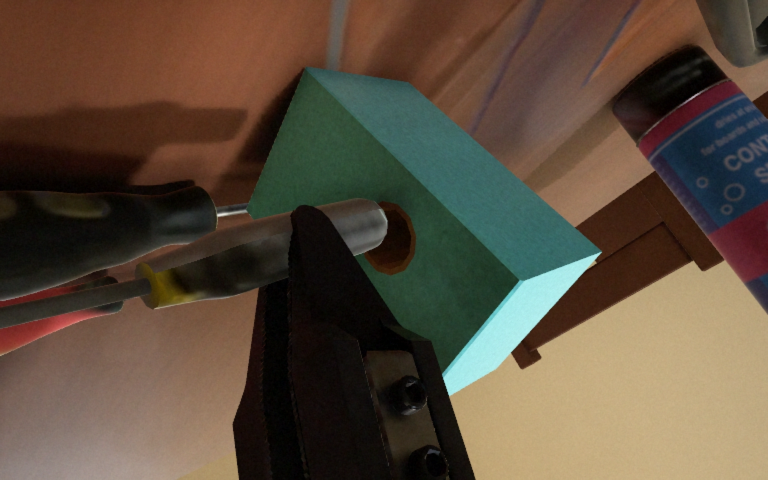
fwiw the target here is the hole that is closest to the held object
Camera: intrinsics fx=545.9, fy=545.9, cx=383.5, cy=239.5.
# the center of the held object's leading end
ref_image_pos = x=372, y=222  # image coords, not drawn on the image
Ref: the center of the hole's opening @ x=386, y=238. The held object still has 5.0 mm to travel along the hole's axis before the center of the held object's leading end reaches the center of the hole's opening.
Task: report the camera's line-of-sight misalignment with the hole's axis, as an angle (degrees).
41.6

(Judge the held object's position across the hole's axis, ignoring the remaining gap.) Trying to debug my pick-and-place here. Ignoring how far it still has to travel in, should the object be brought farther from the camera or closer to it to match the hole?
Farther

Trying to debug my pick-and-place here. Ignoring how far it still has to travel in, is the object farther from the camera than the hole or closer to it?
Closer

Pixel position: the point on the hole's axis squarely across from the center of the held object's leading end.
x=373, y=240

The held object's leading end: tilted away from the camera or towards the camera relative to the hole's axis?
away

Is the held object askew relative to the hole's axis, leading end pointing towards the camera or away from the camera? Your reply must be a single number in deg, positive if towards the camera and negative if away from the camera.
-1.6

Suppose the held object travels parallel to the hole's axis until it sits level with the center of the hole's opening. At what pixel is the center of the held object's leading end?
x=386, y=220

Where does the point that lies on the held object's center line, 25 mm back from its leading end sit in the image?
x=293, y=242

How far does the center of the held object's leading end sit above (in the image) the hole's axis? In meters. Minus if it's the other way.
0.0044

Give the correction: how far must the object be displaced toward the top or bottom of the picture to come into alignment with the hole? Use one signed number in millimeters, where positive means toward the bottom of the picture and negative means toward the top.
+4.4 mm

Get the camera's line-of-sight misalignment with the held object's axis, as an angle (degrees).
41.3

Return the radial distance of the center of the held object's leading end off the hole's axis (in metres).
0.0045
